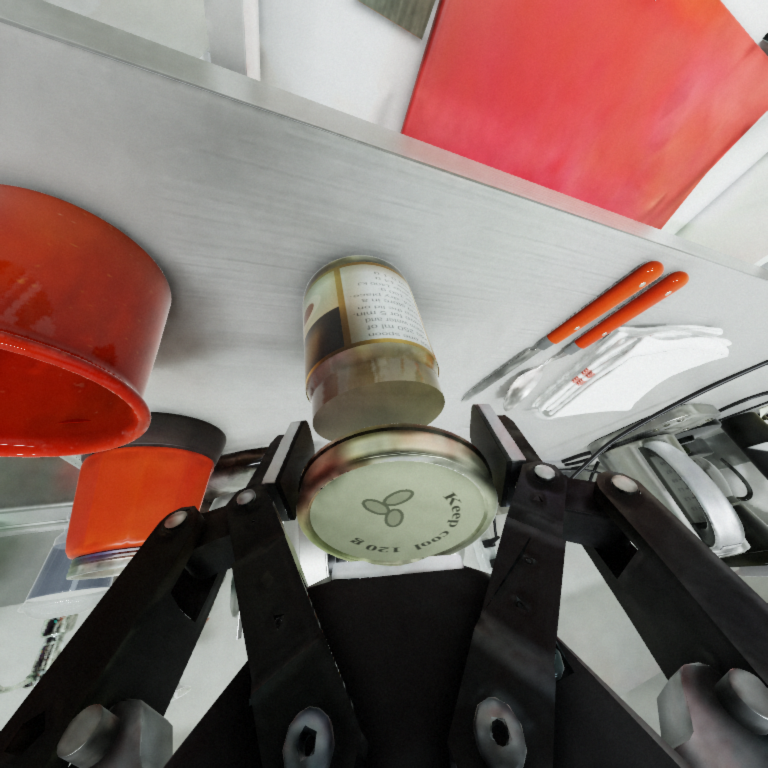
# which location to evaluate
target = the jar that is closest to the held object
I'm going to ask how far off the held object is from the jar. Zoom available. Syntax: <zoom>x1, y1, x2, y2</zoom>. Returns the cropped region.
<zoom>240, 270, 540, 570</zoom>
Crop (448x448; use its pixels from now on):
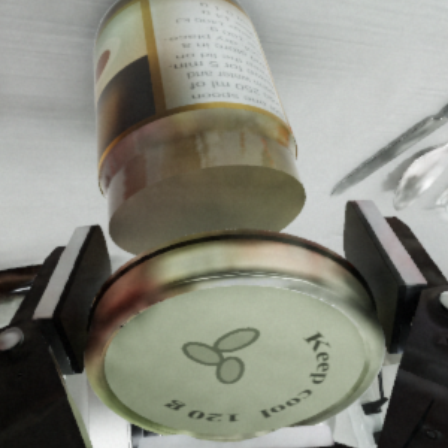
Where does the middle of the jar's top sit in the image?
(209, 221)
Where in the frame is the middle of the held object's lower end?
(232, 333)
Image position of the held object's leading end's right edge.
(374, 317)
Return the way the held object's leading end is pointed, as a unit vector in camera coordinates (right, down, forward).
[-0.03, -0.55, 0.83]
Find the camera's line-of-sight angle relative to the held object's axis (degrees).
55°
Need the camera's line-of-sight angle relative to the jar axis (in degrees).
64°
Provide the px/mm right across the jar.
2.9
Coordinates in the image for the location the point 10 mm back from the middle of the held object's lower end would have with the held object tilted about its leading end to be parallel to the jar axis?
(240, 374)
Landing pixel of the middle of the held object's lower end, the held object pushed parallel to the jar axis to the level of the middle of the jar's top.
(207, 205)
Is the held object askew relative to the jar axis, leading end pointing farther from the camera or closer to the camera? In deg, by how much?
farther, 24°
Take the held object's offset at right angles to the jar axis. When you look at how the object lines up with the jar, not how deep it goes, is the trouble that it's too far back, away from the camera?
No
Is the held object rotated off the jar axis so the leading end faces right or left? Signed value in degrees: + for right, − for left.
6
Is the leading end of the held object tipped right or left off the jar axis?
right
